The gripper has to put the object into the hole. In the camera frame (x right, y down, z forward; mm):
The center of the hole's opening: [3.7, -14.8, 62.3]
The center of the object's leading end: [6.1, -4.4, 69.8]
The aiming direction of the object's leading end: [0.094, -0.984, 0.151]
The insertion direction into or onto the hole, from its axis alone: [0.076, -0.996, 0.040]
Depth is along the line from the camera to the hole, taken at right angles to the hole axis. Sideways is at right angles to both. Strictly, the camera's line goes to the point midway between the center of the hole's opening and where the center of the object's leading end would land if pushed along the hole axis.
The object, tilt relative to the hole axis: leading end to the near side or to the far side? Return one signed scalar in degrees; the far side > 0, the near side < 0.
6
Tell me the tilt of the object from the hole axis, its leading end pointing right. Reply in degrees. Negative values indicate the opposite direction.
1
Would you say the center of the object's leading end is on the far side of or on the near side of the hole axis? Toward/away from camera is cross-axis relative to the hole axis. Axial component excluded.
Far side
